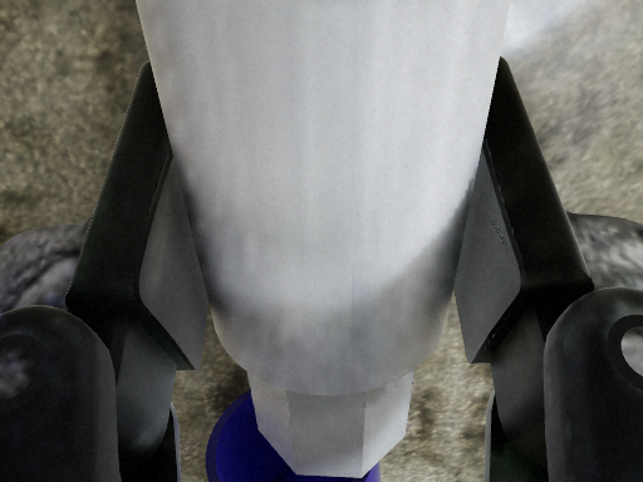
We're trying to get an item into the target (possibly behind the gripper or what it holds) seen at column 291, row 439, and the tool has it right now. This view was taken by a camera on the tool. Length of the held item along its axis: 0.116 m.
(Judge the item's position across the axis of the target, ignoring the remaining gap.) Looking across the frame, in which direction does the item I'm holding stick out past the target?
To the right.

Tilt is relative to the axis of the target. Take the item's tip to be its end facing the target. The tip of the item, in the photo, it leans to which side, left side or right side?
left

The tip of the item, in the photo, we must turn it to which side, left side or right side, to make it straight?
right

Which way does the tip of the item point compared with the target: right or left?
Left

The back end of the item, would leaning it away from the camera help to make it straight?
Yes
